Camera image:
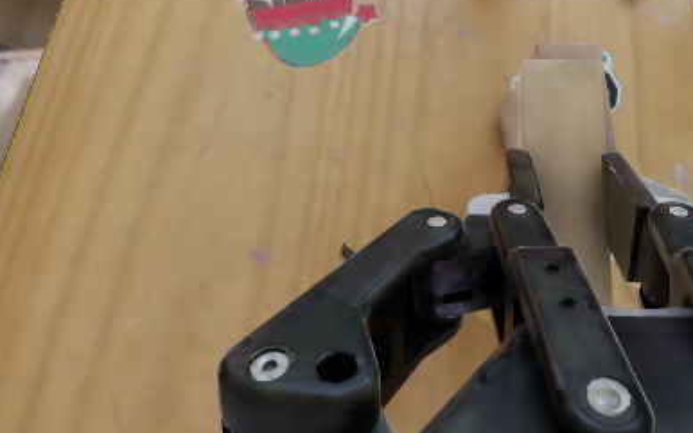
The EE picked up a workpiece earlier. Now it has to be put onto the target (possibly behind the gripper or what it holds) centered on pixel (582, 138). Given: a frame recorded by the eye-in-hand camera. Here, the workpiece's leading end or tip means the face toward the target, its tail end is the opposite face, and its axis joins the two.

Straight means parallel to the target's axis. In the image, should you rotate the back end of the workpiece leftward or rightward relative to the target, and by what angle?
Rightward, 7°
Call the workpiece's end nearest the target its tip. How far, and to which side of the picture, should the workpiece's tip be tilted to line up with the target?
7° to the left
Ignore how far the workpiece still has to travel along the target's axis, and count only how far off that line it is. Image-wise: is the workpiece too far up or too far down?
Too far down
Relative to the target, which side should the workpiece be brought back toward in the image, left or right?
Right
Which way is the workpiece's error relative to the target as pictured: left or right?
Left
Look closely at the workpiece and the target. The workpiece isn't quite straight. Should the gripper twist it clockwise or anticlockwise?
anticlockwise
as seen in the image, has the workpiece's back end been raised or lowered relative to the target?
it's been lowered.
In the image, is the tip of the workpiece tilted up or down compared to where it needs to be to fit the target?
up
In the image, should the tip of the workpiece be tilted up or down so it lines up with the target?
down
